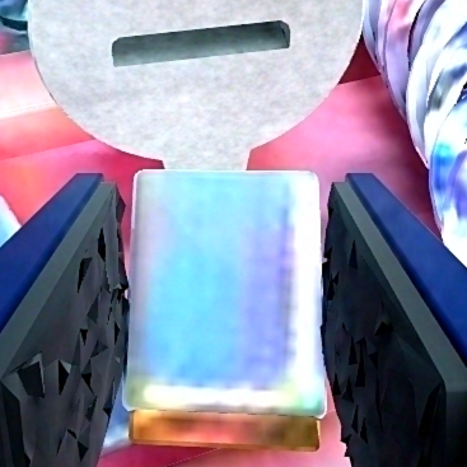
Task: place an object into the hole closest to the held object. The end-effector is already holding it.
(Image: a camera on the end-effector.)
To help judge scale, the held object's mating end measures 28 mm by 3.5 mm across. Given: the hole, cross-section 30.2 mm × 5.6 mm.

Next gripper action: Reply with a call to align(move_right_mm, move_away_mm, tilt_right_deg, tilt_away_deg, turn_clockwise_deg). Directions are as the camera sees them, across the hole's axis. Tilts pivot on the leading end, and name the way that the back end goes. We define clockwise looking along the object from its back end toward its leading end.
align(0.3, -3.3, 12, -20, -5)
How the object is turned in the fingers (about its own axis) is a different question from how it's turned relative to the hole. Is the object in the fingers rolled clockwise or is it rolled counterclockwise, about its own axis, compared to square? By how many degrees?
Clockwise, 7 degrees
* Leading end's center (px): (229, 168)
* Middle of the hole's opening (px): (202, 43)
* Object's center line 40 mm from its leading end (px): (228, 444)
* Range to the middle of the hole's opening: 11.8 cm
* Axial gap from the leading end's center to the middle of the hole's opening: 25.7 mm
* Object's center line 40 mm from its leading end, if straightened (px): (286, 417)
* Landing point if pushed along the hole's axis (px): (204, 59)
